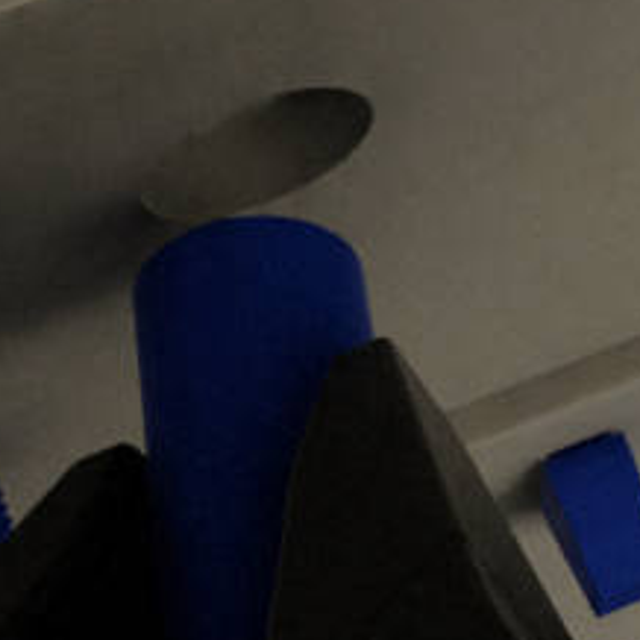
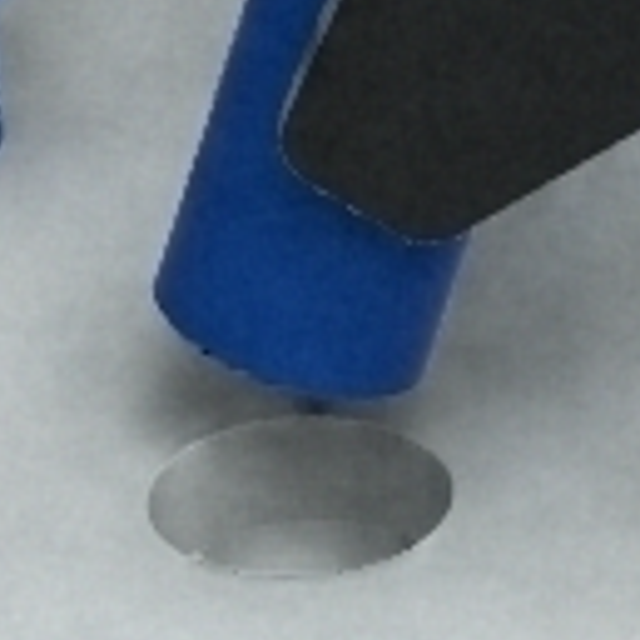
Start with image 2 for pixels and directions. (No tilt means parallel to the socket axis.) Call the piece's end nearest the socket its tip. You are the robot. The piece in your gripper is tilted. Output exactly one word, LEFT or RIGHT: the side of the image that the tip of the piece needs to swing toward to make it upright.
RIGHT

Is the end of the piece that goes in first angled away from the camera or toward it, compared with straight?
toward

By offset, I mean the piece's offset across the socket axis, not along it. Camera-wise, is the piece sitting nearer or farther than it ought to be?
farther

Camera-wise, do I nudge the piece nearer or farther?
nearer

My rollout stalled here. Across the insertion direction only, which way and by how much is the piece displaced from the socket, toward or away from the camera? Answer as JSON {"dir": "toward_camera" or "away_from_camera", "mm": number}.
{"dir": "away_from_camera", "mm": 4.4}
